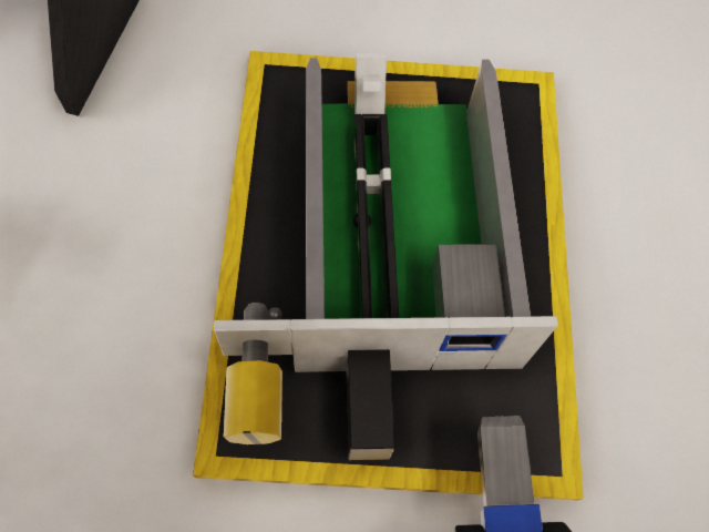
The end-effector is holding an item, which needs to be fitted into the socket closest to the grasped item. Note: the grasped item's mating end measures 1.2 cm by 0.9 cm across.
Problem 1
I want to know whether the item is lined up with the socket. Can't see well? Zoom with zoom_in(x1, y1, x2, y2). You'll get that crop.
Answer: zoom_in(310, 252, 590, 532)
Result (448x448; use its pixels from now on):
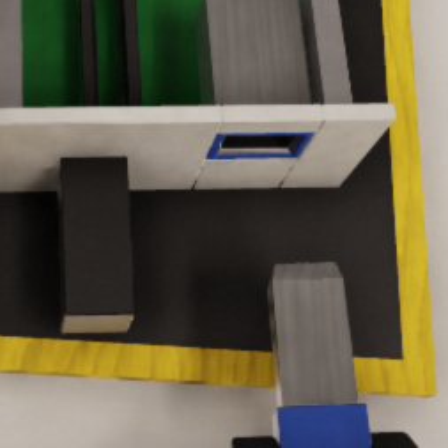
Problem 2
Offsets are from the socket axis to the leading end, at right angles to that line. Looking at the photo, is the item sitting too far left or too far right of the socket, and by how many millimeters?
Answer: Too far right, 5.1 mm
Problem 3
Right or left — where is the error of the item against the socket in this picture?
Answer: Right
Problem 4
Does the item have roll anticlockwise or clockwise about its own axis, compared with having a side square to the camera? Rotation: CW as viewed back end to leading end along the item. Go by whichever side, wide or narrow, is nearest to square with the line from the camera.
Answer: clockwise
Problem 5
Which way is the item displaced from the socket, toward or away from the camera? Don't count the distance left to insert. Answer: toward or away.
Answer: away
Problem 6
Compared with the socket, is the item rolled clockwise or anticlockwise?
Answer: anticlockwise
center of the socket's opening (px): x=259, y=146
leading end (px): x=302, y=267
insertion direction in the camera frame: [-0.03, -0.90, 0.43]
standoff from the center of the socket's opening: 21.4 mm
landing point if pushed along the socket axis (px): x=288, y=148
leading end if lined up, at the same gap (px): x=271, y=266
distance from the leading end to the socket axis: 5.6 mm
